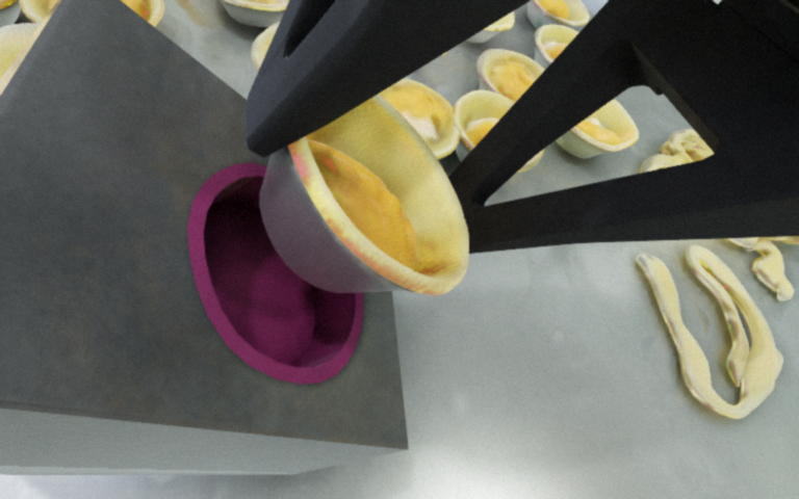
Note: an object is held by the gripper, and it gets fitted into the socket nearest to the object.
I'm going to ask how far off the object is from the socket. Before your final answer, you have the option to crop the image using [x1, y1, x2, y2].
[150, 50, 520, 420]
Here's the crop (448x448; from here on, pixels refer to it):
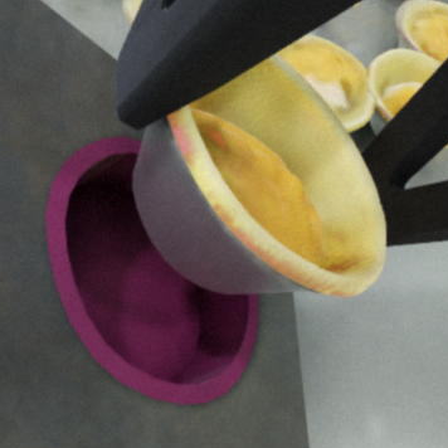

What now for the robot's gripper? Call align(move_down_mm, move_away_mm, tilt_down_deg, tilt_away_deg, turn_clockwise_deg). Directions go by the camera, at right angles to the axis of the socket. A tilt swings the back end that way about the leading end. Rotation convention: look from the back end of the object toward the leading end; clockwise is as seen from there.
align(4.6, -4.7, 7, 1, 0)

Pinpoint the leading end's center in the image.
(199, 220)

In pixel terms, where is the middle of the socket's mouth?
(171, 262)

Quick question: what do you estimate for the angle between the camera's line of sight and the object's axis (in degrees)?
55

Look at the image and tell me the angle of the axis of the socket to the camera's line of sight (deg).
50

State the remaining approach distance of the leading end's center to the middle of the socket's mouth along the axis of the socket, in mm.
6.8 mm

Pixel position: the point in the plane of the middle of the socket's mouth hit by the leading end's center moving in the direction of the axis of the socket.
(173, 234)

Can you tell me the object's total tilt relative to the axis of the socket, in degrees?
7
